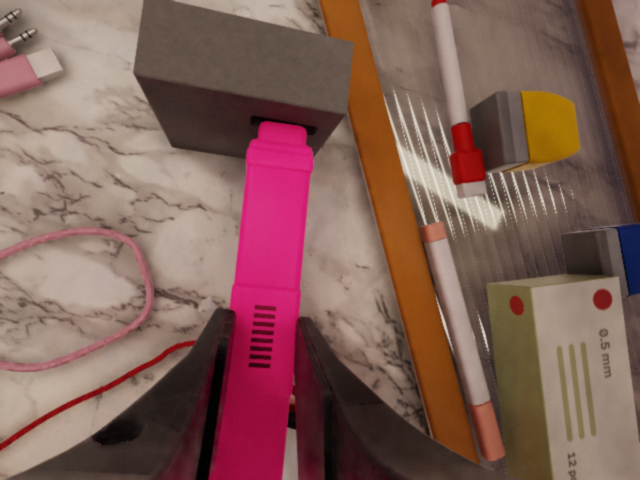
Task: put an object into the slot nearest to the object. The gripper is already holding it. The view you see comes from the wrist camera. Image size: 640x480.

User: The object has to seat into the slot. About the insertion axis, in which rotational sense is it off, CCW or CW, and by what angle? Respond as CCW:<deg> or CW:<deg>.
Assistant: CCW:4
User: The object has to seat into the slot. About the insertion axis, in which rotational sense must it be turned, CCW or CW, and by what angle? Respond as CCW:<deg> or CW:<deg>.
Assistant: CW:4
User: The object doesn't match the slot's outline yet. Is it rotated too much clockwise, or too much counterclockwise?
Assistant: It's rotated too much counterclockwise.
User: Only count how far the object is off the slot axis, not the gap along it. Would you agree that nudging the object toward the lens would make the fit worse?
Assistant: Yes
